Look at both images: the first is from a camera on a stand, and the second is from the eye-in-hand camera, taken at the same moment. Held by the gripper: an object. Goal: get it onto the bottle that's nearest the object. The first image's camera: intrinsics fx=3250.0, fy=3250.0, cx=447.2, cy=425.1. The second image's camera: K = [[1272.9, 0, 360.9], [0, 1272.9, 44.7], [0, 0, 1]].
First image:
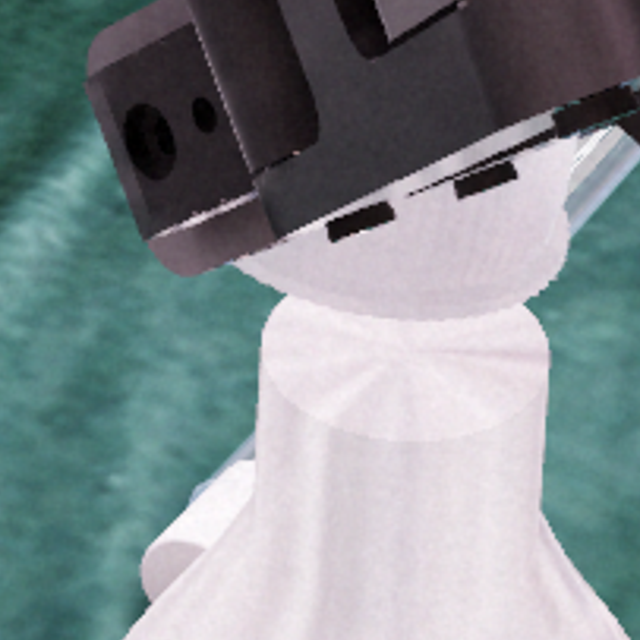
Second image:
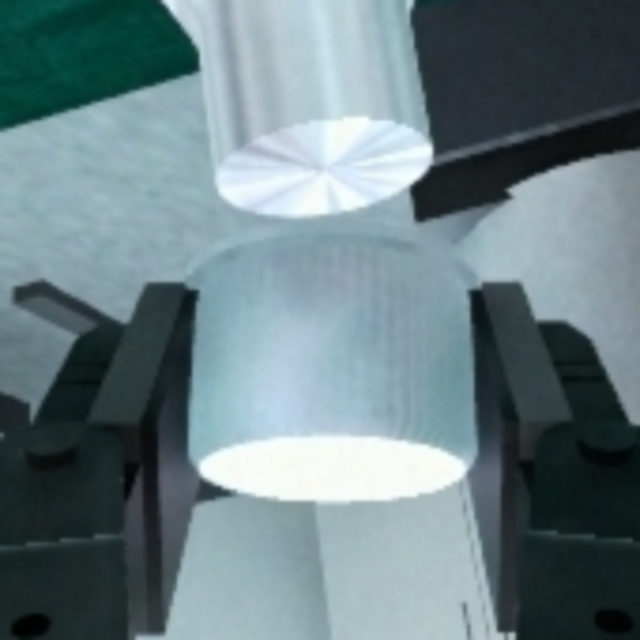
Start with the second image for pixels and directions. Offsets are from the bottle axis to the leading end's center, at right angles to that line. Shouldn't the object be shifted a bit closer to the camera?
Yes
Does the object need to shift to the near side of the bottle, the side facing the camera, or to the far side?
near
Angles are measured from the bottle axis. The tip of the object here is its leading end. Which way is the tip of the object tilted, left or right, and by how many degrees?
Right, 9 degrees
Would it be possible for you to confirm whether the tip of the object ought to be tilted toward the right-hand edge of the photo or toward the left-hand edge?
It ought to be tilted toward the left-hand edge.
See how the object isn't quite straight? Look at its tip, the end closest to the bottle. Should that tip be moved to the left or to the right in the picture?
Left
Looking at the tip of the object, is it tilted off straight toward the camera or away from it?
Away
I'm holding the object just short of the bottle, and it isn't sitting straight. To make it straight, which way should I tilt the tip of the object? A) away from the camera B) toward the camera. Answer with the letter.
B
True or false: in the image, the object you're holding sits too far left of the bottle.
True
